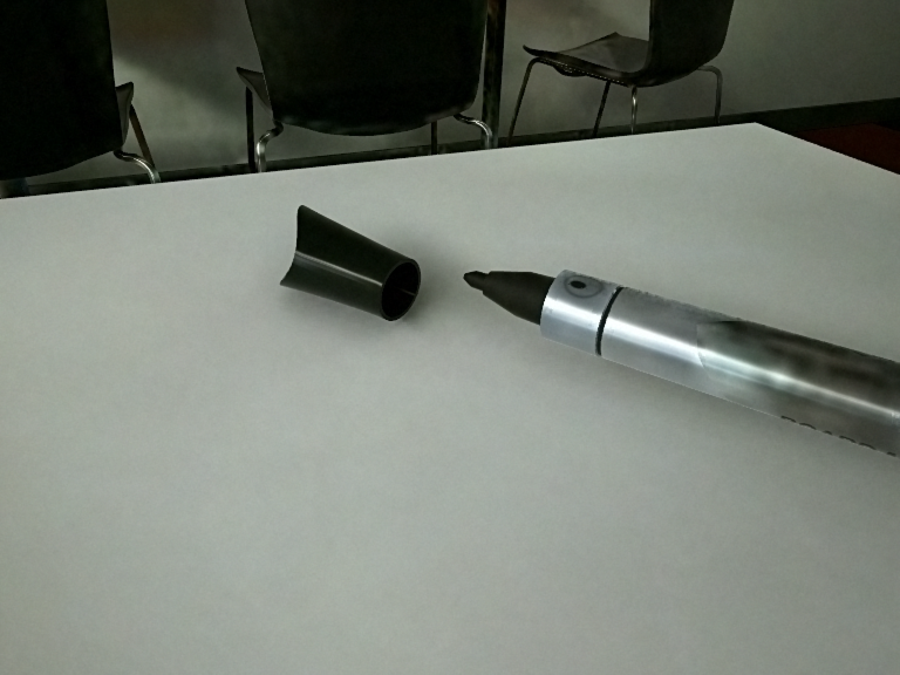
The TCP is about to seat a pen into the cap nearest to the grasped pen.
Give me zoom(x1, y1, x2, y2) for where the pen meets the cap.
zoom(300, 120, 560, 380)
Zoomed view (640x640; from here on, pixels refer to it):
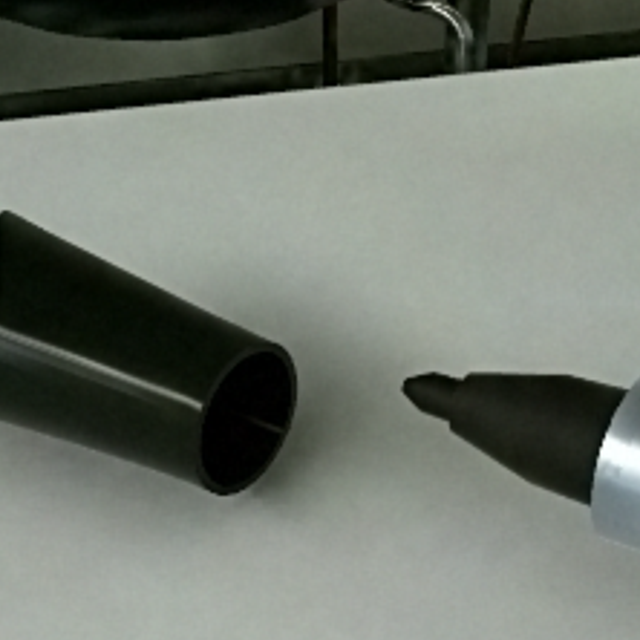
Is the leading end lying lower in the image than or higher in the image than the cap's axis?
Higher
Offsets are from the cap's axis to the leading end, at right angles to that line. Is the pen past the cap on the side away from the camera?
Yes
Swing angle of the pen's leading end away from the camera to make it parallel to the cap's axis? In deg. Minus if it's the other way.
-0.9
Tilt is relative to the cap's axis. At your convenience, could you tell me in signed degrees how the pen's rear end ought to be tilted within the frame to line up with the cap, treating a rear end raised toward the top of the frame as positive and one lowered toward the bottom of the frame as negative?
-3.8°
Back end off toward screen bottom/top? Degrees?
Toward screen top, 3.8°
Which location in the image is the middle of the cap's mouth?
x=247, y=419
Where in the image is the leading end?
x=403, y=384
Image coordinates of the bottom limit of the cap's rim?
x=220, y=485
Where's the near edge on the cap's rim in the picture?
x=208, y=405
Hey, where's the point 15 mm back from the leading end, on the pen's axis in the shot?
x=543, y=428
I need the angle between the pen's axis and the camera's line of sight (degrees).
61.4
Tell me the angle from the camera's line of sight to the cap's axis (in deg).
57.2
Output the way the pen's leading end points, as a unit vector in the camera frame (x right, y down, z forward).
[-0.83, -0.31, 0.47]
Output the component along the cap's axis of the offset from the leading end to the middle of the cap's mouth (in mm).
11.4
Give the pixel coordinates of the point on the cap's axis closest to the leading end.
x=343, y=461
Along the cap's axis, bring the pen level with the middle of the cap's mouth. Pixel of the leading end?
x=308, y=347
